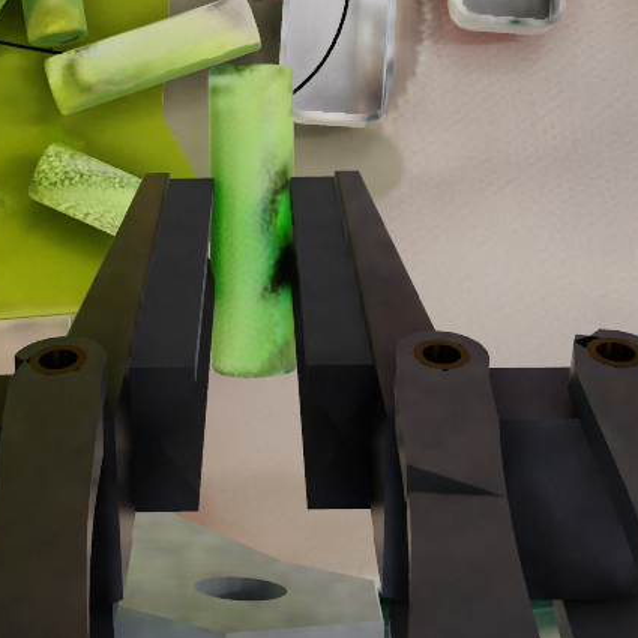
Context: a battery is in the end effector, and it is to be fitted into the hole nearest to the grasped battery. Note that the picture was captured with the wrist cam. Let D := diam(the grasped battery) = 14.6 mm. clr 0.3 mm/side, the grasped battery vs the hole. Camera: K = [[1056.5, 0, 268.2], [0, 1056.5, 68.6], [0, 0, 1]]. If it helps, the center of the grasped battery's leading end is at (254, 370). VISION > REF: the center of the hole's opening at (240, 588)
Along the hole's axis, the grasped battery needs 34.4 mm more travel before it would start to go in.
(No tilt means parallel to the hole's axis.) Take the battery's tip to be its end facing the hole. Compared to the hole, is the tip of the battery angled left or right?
Right.
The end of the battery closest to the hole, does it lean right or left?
It leans right.
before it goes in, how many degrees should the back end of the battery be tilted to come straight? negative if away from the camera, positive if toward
-8°
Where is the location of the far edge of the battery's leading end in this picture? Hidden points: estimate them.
(254, 362)
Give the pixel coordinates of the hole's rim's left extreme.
(193, 585)
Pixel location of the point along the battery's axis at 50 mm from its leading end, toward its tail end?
(250, 78)
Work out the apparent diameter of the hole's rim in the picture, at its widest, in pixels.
93 px
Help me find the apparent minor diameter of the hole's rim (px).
23 px
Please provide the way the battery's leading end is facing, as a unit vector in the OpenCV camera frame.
[0.02, 1.00, -0.09]
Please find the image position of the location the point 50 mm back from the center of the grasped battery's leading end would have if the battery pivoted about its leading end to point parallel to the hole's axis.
(271, 85)
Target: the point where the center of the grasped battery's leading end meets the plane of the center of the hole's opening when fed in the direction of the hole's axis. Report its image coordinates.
(241, 588)
